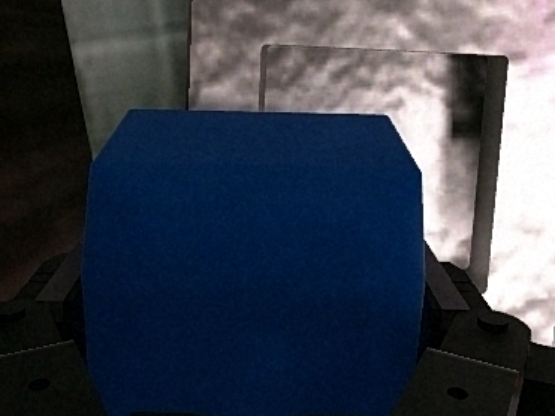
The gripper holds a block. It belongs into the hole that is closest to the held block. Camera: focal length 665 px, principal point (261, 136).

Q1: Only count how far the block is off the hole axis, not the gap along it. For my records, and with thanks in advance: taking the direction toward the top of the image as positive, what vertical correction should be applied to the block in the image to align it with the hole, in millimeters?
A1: +13.0 mm
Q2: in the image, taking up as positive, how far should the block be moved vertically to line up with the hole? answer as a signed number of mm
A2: +13.0 mm
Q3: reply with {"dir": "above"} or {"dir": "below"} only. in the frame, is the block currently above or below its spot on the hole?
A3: {"dir": "below"}
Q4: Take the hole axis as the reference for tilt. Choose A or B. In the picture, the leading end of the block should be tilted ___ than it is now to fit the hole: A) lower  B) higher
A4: A
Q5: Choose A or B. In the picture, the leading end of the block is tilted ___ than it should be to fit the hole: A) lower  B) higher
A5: B
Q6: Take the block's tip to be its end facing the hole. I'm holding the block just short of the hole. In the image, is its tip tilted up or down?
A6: Up
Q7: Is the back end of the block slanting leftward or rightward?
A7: It slants rightward.
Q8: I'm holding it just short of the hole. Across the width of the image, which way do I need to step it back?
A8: To the right.
